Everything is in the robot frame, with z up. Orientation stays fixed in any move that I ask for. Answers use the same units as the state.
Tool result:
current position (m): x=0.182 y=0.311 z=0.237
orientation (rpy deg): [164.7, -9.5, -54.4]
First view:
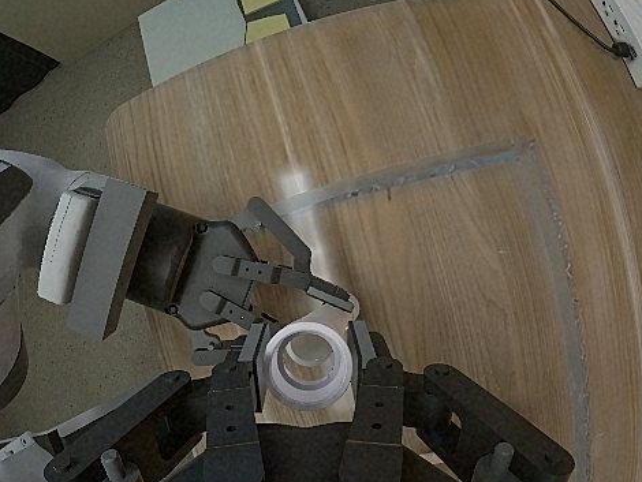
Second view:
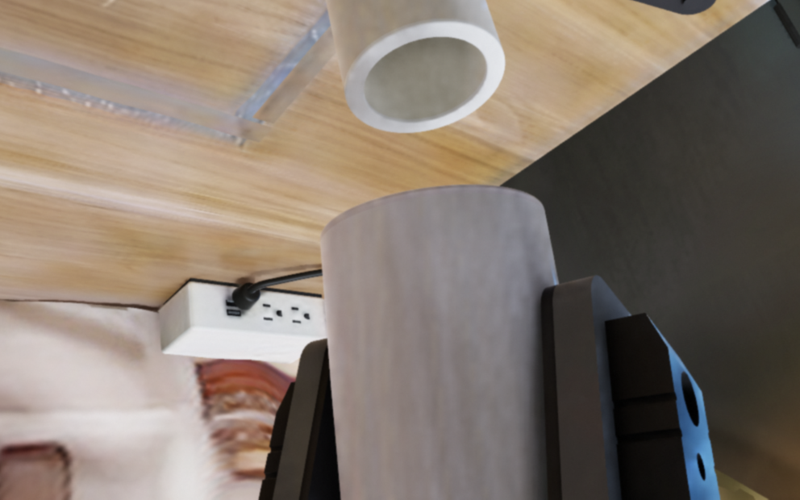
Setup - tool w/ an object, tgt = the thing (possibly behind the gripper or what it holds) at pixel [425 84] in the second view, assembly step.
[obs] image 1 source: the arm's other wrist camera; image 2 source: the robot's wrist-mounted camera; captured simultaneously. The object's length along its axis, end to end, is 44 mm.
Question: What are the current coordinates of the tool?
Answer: x=0.182 y=0.311 z=0.237
